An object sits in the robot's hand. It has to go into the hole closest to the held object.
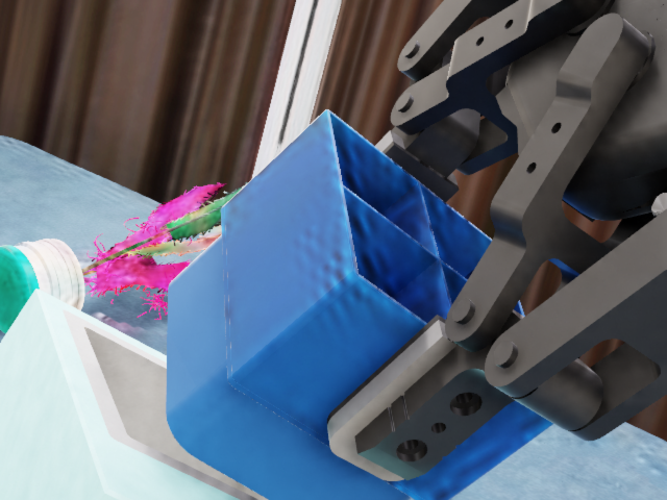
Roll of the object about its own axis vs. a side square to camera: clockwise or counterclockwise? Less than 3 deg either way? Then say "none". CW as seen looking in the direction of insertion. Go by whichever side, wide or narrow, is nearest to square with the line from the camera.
counterclockwise
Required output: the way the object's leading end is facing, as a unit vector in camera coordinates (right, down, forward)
[-0.70, 0.61, 0.38]
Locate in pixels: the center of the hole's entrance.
(212, 430)
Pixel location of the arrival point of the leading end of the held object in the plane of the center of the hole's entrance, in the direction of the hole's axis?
(227, 457)
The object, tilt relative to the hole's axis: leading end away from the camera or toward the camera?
away
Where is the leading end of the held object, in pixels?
(261, 407)
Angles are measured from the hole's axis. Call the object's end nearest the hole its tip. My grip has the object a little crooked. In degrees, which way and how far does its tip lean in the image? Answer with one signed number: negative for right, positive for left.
14°
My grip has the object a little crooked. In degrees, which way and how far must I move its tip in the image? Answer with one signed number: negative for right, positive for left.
-14°
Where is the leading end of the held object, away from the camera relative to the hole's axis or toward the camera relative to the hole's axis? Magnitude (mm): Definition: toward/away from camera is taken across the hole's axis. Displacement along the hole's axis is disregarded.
toward, 13 mm
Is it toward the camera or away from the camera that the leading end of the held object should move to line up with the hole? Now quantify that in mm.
away, 13 mm
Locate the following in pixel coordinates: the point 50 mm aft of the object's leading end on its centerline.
(408, 284)
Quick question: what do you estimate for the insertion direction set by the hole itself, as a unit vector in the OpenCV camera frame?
[-0.56, 0.82, 0.09]
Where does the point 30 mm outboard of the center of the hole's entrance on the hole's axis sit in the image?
(277, 334)
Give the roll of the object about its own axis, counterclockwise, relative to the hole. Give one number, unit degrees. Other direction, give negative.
1
